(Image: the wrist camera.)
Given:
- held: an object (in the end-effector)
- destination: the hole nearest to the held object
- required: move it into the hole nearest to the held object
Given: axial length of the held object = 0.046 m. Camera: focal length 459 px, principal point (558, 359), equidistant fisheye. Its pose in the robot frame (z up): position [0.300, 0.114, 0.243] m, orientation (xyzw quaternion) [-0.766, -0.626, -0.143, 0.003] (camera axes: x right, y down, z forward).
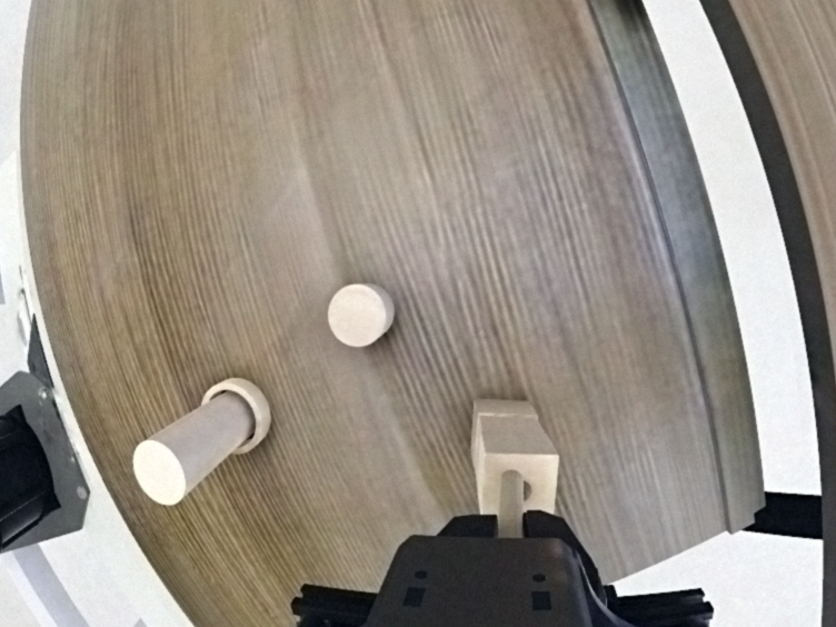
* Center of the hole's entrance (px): (519, 491)
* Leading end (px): (511, 479)
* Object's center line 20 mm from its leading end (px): (511, 508)
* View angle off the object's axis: 30°
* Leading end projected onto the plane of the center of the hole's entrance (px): (510, 475)
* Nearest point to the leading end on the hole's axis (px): (520, 494)
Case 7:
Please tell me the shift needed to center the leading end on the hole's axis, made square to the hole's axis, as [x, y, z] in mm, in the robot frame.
[7.4, 2.0, 0.0]
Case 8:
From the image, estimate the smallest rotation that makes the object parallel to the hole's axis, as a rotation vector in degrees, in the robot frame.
[-9, -3, 0]
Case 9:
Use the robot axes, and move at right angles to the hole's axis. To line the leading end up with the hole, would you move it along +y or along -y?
+y
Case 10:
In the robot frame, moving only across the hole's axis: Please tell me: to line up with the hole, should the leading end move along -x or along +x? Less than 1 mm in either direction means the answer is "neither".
+x
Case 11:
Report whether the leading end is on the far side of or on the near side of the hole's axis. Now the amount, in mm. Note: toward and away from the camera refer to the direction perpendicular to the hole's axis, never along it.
8 mm to the near side
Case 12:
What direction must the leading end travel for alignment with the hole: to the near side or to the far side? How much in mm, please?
8 mm to the far side
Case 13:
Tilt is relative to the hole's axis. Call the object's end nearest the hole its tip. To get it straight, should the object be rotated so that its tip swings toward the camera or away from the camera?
Away from the camera
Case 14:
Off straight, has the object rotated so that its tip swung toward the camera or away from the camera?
Toward the camera
